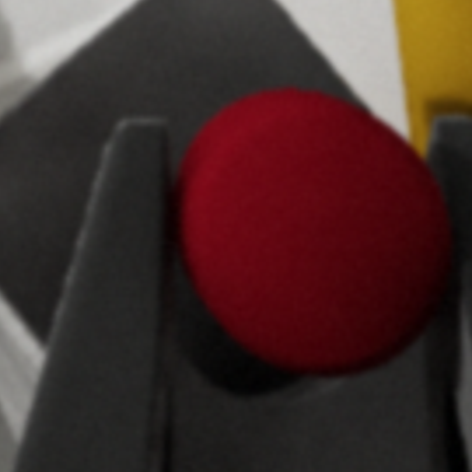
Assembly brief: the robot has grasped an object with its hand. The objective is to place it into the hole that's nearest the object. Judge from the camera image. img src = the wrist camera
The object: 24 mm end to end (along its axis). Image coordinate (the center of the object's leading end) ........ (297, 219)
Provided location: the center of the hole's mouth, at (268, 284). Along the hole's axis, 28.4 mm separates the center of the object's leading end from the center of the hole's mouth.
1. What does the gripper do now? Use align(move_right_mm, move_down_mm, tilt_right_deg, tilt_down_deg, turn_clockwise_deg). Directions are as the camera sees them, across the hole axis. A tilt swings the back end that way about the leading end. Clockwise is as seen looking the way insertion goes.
align(3.6, 4.2, 5, -5, 0)
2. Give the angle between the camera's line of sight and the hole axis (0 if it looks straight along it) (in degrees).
11.3
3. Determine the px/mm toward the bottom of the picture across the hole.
12.4
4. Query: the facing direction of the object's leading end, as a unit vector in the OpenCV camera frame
[-0.07, 0.19, 0.98]
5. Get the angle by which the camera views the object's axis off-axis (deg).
8.1
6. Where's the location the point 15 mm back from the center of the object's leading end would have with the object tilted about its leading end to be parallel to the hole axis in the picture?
(348, 209)
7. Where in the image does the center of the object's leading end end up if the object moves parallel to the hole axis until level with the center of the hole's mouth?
(225, 232)
